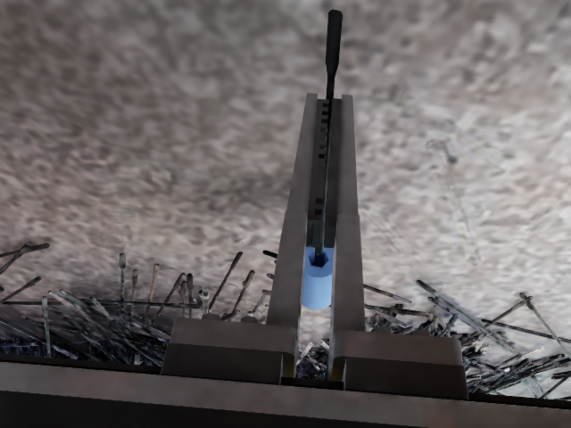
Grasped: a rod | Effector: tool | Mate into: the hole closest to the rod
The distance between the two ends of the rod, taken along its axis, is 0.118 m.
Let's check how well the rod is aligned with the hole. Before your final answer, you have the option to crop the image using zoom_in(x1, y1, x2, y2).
zoom_in(270, 200, 370, 300)
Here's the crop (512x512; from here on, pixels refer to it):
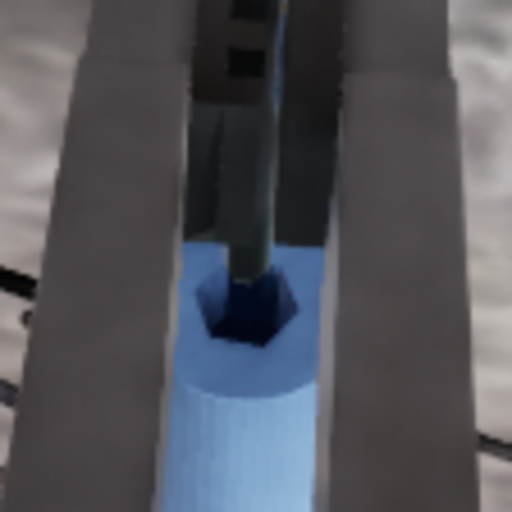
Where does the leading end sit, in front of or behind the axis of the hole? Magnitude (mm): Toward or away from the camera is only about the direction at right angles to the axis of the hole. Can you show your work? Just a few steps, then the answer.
Leading end at [245, 275], hole at [246, 301]
Gap along the axis ≈ 10.3 mm
Pushed straight in, it lands at [241, 335]
Its miss has a component of 34.1 px toward the viewer
Scale that way ≈ 9.61 px/mm
Offset = 34.1 / 9.61 = 3.5 mm
So: 3.5 mm in front
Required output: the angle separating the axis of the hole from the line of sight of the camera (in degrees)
31
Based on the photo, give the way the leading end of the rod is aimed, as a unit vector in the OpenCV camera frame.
[0.00, 0.65, 0.76]
